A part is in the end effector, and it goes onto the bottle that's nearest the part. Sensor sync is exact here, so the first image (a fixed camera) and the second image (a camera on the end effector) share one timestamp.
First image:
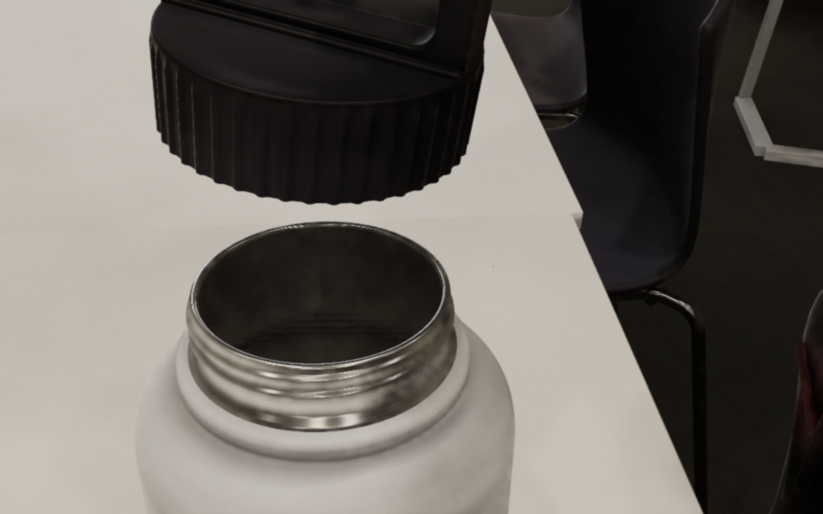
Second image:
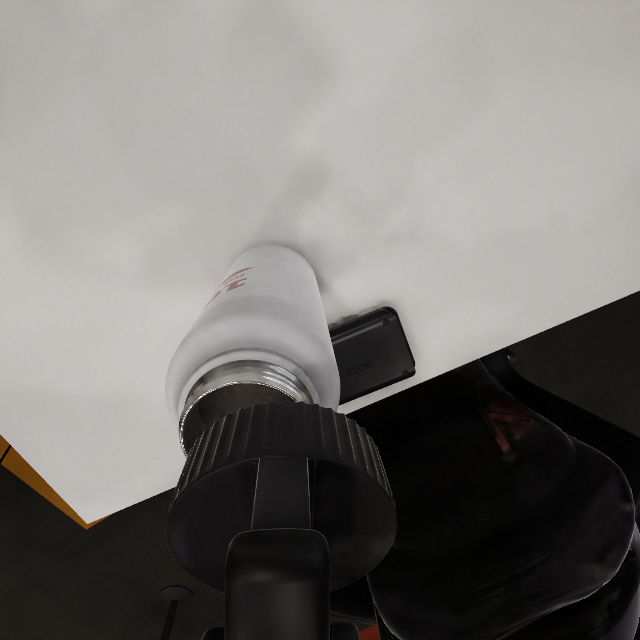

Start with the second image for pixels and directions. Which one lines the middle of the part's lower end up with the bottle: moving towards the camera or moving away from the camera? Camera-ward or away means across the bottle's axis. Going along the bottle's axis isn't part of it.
away
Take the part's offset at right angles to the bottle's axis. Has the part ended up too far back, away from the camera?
No
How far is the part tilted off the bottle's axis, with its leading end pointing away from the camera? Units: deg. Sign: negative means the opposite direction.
-6
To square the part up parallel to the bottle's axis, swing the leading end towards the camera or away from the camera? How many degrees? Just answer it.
away, 6°
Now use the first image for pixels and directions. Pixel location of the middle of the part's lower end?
(315, 122)
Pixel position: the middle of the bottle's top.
(321, 285)
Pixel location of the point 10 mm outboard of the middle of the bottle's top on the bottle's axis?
(319, 247)
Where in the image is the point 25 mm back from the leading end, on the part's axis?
(322, 14)
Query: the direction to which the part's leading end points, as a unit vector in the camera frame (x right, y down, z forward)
[-0.11, 0.81, 0.57]
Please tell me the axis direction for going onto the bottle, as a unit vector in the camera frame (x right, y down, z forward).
[-0.01, 0.84, 0.54]
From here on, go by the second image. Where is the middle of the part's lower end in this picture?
(285, 476)
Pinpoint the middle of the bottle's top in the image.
(247, 438)
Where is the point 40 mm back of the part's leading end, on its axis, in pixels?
(282, 605)
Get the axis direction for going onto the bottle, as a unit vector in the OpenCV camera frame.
[-0.07, -0.35, 0.93]
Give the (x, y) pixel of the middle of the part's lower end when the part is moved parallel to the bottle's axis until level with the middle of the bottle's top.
(286, 422)
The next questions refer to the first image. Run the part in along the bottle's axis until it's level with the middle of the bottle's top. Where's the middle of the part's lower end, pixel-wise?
(320, 241)
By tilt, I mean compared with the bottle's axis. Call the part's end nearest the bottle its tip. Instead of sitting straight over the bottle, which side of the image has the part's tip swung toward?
Left
